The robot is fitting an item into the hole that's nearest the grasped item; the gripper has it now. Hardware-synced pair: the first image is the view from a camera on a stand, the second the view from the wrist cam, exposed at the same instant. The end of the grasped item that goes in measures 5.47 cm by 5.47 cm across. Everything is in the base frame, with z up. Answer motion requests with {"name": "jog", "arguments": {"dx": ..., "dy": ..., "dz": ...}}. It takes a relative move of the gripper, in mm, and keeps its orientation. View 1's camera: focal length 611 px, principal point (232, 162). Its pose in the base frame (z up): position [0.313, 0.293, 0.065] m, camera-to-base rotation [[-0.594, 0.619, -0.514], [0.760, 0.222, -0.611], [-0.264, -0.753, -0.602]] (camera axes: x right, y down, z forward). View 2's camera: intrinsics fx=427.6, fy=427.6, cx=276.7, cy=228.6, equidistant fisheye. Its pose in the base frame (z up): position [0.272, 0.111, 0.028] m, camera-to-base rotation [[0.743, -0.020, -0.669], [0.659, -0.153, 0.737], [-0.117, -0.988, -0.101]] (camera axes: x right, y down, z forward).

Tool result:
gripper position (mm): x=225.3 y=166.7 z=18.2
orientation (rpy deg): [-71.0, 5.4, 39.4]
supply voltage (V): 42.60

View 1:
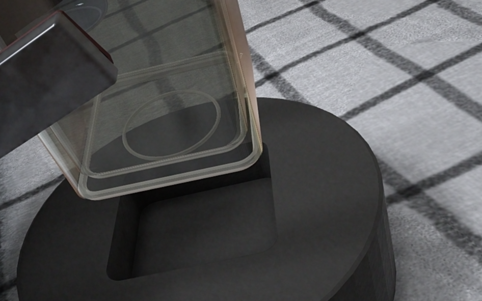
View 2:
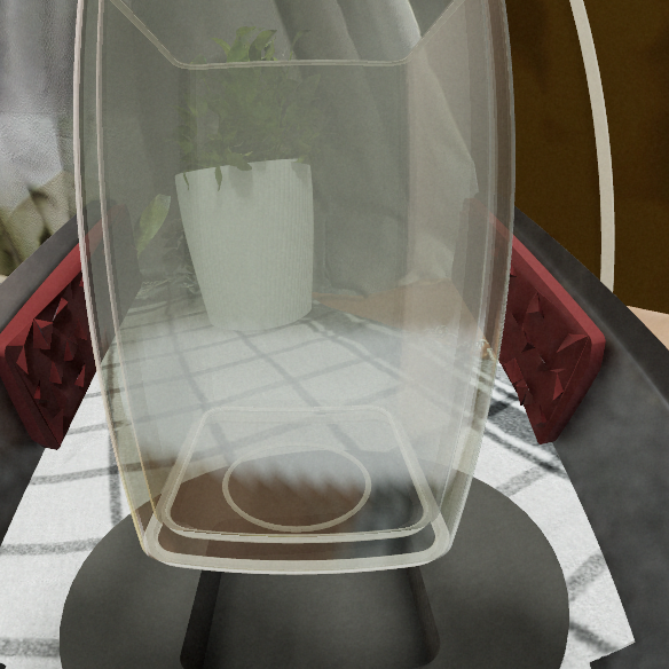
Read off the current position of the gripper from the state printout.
x=225.3 y=166.7 z=18.2

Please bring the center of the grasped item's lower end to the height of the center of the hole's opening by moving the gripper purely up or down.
{"name": "jog", "arguments": {"dx": 0.0, "dy": 0.0, "dz": -33.4}}
